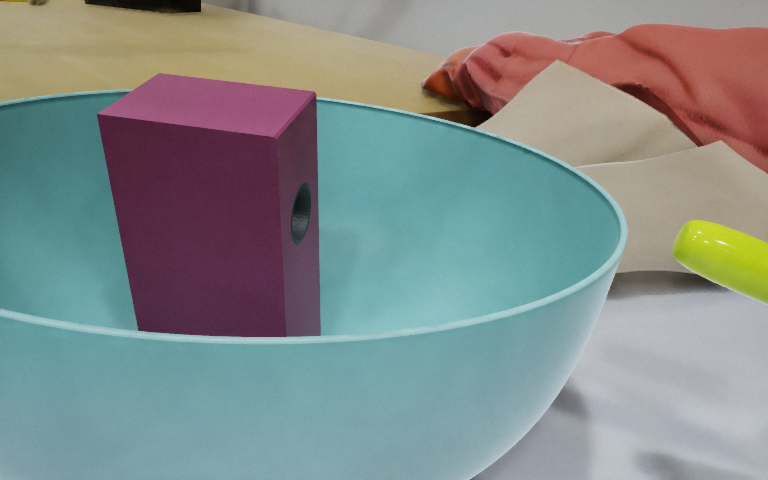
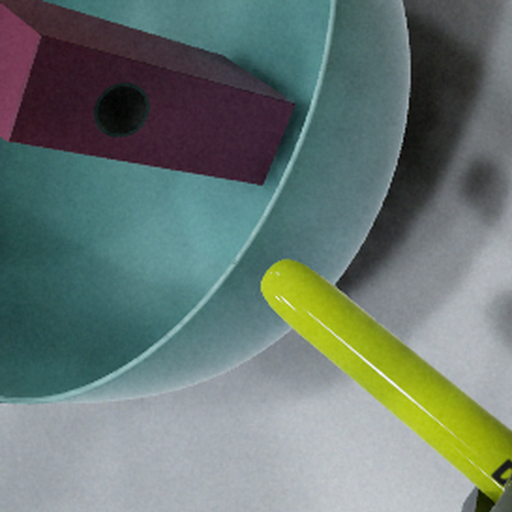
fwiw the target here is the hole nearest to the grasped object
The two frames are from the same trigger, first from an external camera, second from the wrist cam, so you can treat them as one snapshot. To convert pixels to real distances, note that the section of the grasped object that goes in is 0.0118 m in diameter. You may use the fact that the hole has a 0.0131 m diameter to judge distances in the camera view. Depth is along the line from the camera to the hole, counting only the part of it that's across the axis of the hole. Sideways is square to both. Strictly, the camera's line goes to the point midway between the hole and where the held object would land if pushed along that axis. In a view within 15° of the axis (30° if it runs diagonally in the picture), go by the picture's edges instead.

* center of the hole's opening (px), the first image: (301, 213)
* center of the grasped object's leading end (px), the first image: (679, 237)
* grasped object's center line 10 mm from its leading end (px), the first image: (725, 256)
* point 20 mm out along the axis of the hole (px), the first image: (382, 225)
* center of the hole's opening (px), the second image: (122, 110)
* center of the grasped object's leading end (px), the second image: (274, 274)
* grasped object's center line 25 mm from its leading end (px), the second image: (363, 347)
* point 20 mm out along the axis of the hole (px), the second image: (160, 142)
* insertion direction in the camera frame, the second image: [-0.68, -0.50, 0.54]
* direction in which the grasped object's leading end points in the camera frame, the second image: [-0.76, -0.58, 0.30]
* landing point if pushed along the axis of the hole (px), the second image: (85, 111)
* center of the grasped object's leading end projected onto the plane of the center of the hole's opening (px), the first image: (297, 183)

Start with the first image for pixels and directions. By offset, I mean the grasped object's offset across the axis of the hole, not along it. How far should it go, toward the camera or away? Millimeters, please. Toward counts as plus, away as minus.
-6.7 mm

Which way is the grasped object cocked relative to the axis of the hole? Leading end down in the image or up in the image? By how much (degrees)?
15° up

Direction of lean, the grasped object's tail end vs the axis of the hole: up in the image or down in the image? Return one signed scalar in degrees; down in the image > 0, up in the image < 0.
15

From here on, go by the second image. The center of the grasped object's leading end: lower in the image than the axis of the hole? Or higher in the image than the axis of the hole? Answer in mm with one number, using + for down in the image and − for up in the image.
6.2

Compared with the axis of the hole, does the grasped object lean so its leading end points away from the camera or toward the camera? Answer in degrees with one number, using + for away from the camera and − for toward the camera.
-15
